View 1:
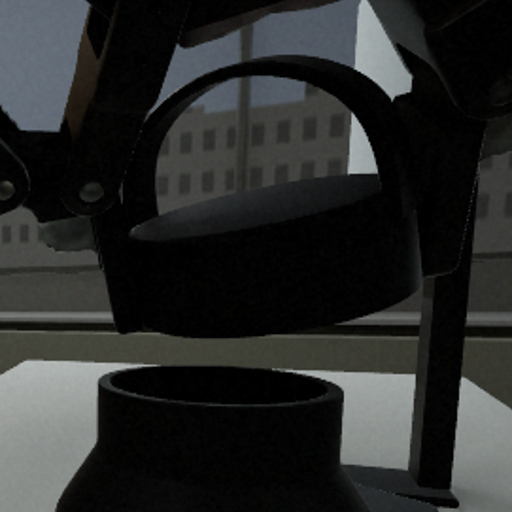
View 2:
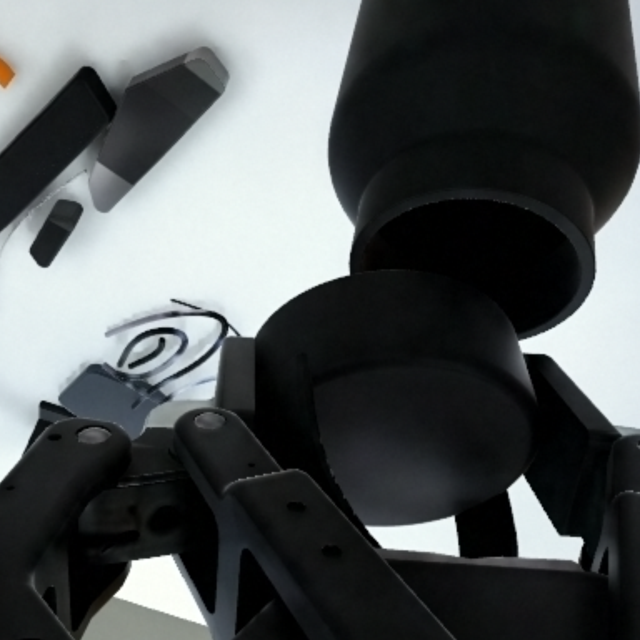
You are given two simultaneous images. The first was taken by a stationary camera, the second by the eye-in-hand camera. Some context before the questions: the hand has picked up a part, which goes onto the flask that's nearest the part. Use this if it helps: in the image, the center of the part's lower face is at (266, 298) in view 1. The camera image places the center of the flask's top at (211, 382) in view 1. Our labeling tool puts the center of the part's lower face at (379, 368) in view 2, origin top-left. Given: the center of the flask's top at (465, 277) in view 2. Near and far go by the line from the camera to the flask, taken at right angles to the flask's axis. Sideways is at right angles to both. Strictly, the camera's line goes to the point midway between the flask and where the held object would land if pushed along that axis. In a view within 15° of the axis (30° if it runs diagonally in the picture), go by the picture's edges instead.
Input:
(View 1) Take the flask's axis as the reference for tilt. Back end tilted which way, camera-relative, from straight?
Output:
Toward the camera.
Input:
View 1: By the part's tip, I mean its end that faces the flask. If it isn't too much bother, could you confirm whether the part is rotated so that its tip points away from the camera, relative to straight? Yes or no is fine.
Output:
Yes
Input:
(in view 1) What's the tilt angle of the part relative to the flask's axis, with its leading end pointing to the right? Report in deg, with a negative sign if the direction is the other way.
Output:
+9.0
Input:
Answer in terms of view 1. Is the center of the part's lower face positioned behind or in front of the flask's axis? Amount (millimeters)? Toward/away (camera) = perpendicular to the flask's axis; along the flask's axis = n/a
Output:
behind, 17 mm
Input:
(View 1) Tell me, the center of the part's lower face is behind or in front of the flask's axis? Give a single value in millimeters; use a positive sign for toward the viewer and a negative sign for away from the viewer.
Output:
-17
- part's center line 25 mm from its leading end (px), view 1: (252, 201)
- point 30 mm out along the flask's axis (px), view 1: (215, 258)
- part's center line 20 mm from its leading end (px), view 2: (388, 440)
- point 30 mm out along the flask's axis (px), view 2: (456, 389)
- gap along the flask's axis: 19 mm
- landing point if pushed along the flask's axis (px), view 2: (388, 304)
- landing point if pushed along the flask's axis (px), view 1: (262, 372)
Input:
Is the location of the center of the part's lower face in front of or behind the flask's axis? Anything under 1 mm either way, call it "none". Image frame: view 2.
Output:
behind
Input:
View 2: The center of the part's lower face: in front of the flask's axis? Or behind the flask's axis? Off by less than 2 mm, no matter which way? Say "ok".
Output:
behind
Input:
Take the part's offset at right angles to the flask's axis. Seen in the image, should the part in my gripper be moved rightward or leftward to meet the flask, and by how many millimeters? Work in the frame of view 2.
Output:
Rightward, 16 mm
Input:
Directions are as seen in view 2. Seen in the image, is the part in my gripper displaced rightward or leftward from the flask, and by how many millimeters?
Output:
Leftward, 16 mm
